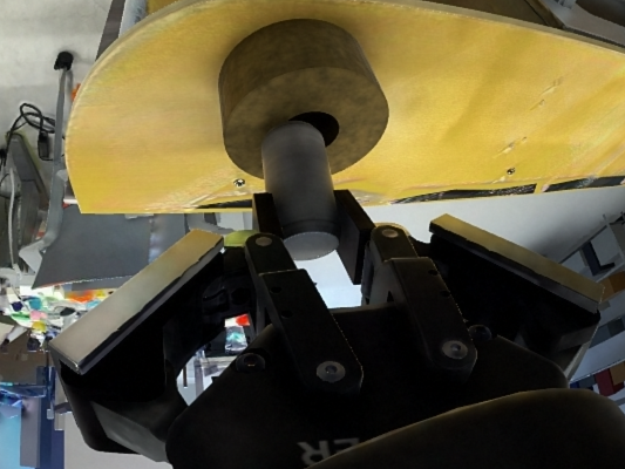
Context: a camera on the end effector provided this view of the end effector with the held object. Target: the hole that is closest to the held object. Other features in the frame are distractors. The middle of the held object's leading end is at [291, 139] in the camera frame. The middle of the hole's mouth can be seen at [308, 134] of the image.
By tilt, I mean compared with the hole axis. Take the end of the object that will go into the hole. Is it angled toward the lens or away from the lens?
Away from the lens

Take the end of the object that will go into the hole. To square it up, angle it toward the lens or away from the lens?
Toward the lens

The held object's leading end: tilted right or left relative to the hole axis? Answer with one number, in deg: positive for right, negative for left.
3

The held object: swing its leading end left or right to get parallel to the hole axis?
Left

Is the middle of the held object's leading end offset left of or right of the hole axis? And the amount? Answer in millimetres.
8 mm left

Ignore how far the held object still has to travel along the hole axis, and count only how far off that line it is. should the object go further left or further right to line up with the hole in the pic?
further right

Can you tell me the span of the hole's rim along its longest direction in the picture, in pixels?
63

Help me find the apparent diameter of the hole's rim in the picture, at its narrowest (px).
41

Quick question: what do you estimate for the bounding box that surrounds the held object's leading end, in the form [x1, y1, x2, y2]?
[263, 119, 318, 156]

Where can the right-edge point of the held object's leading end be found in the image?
[318, 133]

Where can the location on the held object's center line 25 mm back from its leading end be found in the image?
[298, 184]

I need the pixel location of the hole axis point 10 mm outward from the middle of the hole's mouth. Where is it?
[313, 151]

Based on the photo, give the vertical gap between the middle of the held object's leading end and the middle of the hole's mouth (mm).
2

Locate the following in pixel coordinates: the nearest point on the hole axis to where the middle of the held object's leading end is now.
[309, 137]

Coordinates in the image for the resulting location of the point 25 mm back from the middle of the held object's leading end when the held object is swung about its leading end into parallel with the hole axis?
[302, 185]

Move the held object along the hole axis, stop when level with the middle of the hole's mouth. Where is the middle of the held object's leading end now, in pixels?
[290, 135]
